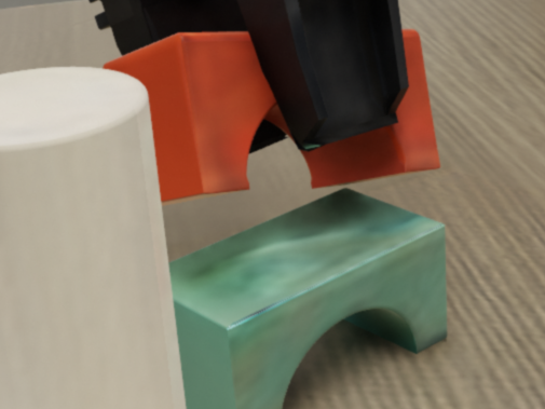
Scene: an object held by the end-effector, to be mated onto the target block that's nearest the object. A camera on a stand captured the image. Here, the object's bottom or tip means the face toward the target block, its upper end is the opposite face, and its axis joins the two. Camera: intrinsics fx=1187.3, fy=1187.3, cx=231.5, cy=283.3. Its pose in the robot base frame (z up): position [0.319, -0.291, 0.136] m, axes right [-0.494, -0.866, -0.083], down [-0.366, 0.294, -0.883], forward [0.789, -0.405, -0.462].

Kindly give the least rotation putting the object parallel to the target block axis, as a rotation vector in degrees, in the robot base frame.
[-9, -23, 0]
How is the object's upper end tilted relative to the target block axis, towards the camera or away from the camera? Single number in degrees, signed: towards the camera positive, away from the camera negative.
-25
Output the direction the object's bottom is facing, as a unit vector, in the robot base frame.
[-0.40, 0.16, -0.90]
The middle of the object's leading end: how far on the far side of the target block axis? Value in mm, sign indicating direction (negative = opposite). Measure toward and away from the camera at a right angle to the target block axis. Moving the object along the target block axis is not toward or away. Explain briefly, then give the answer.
Bottom at (283, 189), target block at (293, 248)
Gap along the axis ≈ 12.1 mm
Pushed straight on, it lands at (287, 242)
Its miss has a component of 6.8 px away from the camera
Scale that way ≈ 2.11 px/mm
Offset = 6.8 / 2.11 = 3.2 mm
Answer: 3.2
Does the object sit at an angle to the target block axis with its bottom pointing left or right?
right
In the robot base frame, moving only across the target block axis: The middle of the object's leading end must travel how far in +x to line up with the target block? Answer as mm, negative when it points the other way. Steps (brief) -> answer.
Move right ≈ 1.2 mm, along [-0.51, -0.86, 0.00]
Move away from the camera ≈ -3.2 mm, along [0.86, -0.51, 0.00]
x: 1.2 × -0.51 + -3.2 × 0.86 = -3.4 mm
Answer: -3.4
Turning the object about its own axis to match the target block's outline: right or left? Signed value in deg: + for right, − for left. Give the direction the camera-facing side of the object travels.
2
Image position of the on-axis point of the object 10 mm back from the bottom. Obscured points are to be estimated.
(277, 140)
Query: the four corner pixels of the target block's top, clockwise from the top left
(131, 276), (346, 185), (448, 222), (227, 328)
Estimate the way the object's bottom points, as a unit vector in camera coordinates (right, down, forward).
[0.13, 0.99, 0.04]
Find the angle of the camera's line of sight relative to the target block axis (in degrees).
64
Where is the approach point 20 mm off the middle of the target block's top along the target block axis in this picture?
(287, 158)
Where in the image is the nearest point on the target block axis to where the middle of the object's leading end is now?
(290, 194)
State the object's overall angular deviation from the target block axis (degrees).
25
